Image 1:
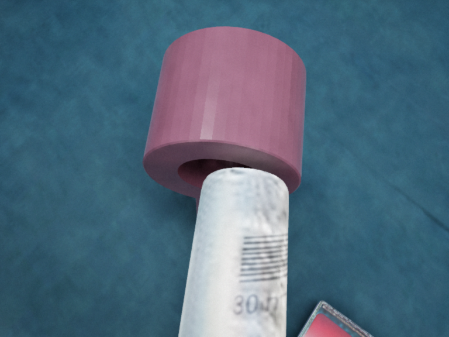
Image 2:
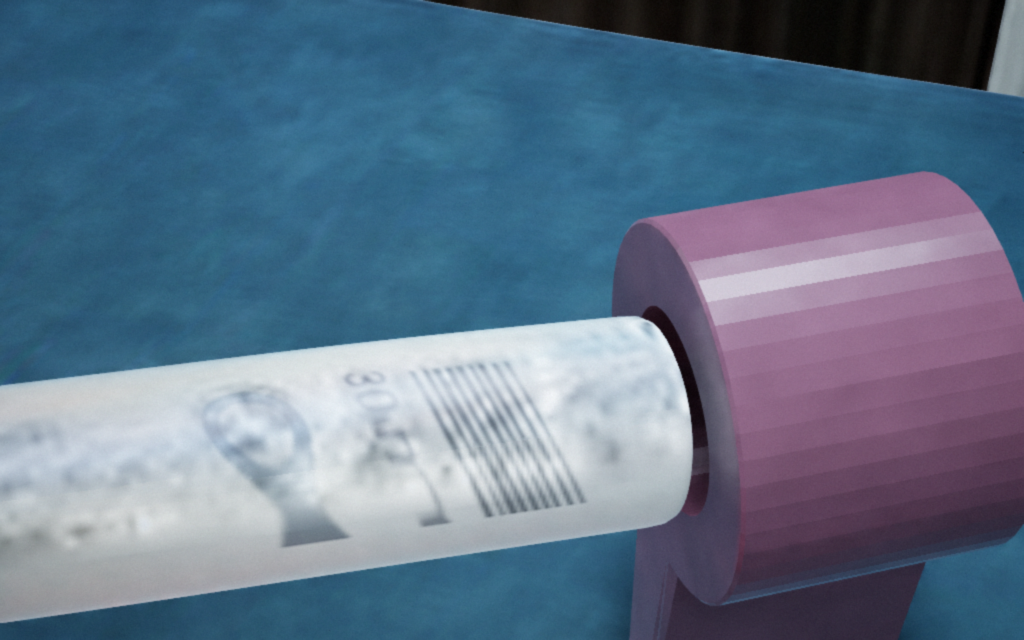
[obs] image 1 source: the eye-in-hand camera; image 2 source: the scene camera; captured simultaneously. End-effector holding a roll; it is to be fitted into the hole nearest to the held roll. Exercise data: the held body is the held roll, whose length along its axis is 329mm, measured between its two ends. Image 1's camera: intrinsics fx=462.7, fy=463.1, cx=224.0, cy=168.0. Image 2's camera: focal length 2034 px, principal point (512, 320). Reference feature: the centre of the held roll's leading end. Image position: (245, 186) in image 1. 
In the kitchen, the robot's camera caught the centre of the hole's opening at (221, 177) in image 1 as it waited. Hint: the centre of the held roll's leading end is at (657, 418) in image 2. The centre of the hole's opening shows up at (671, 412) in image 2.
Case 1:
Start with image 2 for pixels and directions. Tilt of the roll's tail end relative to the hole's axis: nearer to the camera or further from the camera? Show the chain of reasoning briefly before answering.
If it were straight, the roll would be seen about 74° from end-on
It's seen about 70° from end-on
Its tail end leans 74 - 70 = 4° nearer to the camera, so its leading end points further from the camera
So: nearer
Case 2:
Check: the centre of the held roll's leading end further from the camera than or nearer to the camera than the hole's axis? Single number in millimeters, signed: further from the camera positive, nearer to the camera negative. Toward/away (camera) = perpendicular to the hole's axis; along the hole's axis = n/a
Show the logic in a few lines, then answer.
Image 2: leading end at (657, 418), hole at (671, 412)
Image 1: leading end at (245, 186), hole at (221, 177)
Let g be the gap along the axis, d the offset away from image 2's camera, and s the offset downward in image 2
s ≈ 0.6 mm
In image 2 it looks 2.5 mm out along the axis: 0.96 g + 0.28 d = 2.5
In image 1 it looks 10.4 mm across the axis (right is positive): -0.67 d + 0.74 s = 10.4
Solving: g = 6.9 mm, d = -14.9 mm
So: -14.9
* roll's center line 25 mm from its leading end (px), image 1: (240, 244)
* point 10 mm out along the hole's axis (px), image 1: (218, 198)
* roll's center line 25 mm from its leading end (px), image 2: (515, 436)
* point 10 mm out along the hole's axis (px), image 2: (617, 422)
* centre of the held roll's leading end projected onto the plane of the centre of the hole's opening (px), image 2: (695, 411)
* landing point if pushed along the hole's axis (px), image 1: (247, 170)
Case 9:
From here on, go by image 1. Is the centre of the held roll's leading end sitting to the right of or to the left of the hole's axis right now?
right
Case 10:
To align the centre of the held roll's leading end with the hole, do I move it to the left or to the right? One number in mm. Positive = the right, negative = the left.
-10.7
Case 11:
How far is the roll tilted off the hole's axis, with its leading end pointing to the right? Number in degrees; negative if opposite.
0
